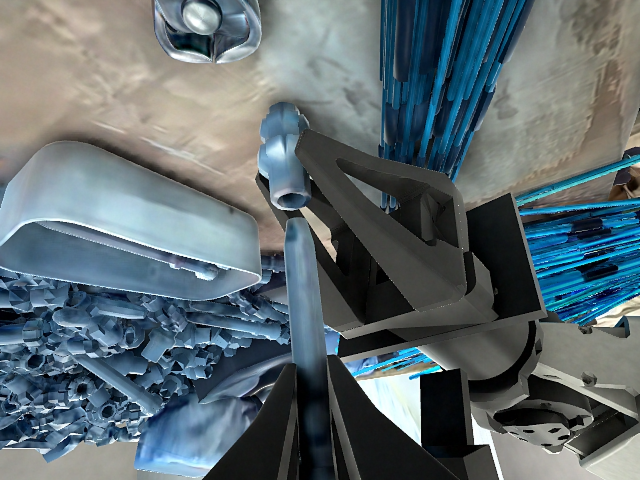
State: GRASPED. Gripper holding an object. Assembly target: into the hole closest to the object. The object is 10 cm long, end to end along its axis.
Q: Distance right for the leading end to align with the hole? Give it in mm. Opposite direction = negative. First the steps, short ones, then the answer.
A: Leading end at (296, 220), hole at (291, 200)
Gap along the axis ≈ 11.7 mm
Pushed straight in, it lands at (293, 191)
Its miss has a component of 2.7 px right
Scale that way ≈ 2.77 px/mm
Offset = 2.7 / 2.77 = 1.0 mm
So: -1.0
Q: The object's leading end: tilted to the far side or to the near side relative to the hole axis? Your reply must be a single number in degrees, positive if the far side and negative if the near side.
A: -8
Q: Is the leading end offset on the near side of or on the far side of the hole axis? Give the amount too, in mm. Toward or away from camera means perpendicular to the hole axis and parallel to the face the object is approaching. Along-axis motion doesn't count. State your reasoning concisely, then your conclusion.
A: Leading end at (296, 220), hole at (291, 200)
Gap along the axis ≈ 11.7 mm
Pushed straight in, it lands at (293, 191)
Its miss has a component of 8.7 px to the near side
Scale that way ≈ 1.47 px/mm
Offset = 8.7 / 1.47 = 5.9 mm
So: Near side, 5.9 mm
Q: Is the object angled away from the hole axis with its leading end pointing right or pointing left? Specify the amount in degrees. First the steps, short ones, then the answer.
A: Leading end at (296, 220)
50 mm back along its center line: (311, 376)
If it were straight, that would be at (313, 375)
The difference has a component of 1.6 px left
At about 3.42 px/mm, that's 1.6 / 3.42 = 0.5 mm
Its tail end leans asin(0.5 / 50) = 1° that way, so its leading end points right
So: Right, 1°
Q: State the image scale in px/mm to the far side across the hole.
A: 1.4
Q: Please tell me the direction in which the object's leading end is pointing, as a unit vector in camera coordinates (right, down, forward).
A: [-0.11, -0.95, 0.28]
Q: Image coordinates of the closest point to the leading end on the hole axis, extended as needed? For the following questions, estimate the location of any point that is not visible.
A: (294, 228)
